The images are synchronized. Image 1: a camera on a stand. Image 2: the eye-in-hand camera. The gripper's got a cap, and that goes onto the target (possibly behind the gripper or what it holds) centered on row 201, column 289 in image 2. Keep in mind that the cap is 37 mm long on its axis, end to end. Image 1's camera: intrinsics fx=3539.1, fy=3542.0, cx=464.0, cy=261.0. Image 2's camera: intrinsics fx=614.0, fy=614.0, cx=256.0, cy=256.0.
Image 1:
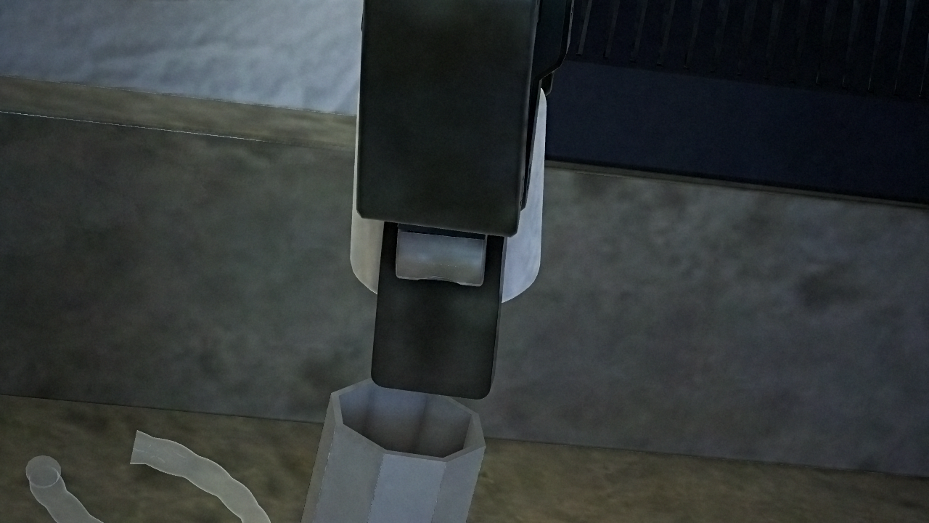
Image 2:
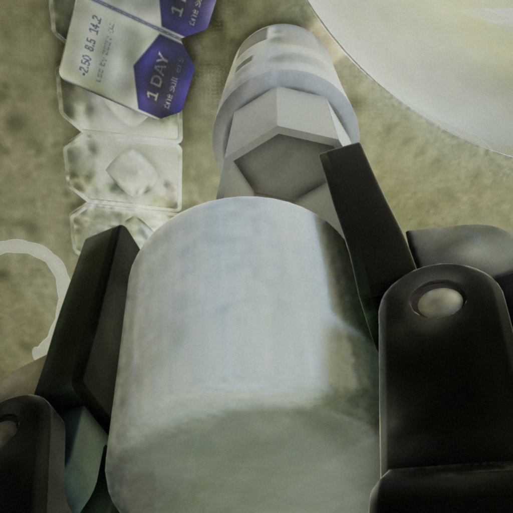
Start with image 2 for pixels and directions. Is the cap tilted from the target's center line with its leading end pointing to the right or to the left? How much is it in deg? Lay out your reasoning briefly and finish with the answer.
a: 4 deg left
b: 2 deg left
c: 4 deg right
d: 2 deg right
Leading end at [243, 283]
30 mm back along its center line: [252, 444]
If it were straight, that would be at [232, 416]
The difference has a component of 19.5 px to the right
At about 8.55 px/mm, that's 19.5 / 8.55 = 2.3 mm
Its tail end leans asin(2.3 / 30) = 4° that way, so its leading end points to the left
Answer: a
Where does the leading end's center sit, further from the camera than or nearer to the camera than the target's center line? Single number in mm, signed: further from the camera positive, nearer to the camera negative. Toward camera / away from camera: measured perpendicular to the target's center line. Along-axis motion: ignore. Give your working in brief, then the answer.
Image 2: leading end at [243, 283], target at [289, 201]
Image 1: leading end at [444, 271], target at [408, 418]
Let g be the gap along the axis, d the offset away from image 2's camera, and s the offset to the right in image 2
s ≈ -7.7 mm
In image 2 it looks 12.5 mm out along the axis: 0.39 g + 0.92 d + 0.08 s = 12.5
In image 1 it looks 27.5 mm out along the axis: 0.88 g + 0.16 d - 0.44 s = 27.5
Solving: g = 26.9 mm, d = 2.9 mm
Answer: +2.9
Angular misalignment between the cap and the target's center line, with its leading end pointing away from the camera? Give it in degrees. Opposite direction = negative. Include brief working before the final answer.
If it were straight, the cap would be seen about 31° from end-on
It's seen about 40° from end-on
Its tail end leans 40 - 31 = 9° further from the camera, so its leading end points nearer to the camera
Answer: -9
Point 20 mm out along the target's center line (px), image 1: [431, 323]
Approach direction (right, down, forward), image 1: [-0.22, 0.88, 0.43]
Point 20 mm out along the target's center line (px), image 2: [291, 248]
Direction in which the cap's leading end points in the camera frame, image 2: [-0.05, -0.60, 0.80]
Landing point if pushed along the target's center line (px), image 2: [249, 214]
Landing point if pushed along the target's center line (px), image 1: [413, 398]
